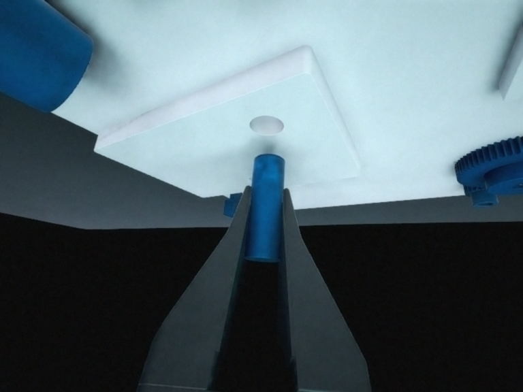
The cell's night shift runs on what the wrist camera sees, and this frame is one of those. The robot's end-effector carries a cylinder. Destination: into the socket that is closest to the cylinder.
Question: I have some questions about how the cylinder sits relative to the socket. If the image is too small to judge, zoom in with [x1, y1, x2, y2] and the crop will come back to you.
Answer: [150, 30, 380, 260]
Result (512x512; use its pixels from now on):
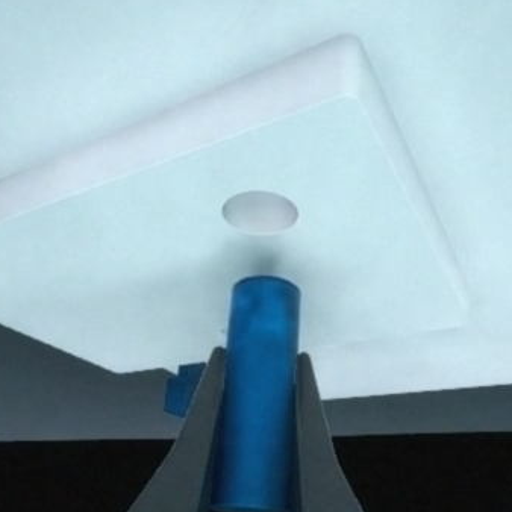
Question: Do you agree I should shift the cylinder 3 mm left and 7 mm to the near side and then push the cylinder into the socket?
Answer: No. Tilt the cylinder's tail end 3 degrees to the far side, pivoting on its leading end. Then make that move, and push it straight in.
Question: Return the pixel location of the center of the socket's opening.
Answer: x=260, y=214
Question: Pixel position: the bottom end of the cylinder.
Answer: x=266, y=291
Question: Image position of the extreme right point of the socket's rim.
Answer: x=298, y=217
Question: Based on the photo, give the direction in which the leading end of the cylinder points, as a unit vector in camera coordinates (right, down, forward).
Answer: [0.08, -0.93, 0.35]
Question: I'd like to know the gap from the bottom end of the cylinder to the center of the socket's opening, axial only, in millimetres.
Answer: 16 mm
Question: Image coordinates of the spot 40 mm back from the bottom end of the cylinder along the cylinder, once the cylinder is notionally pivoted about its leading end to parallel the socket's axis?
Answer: x=255, y=465
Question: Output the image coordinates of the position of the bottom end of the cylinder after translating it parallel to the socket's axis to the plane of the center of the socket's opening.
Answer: x=270, y=232
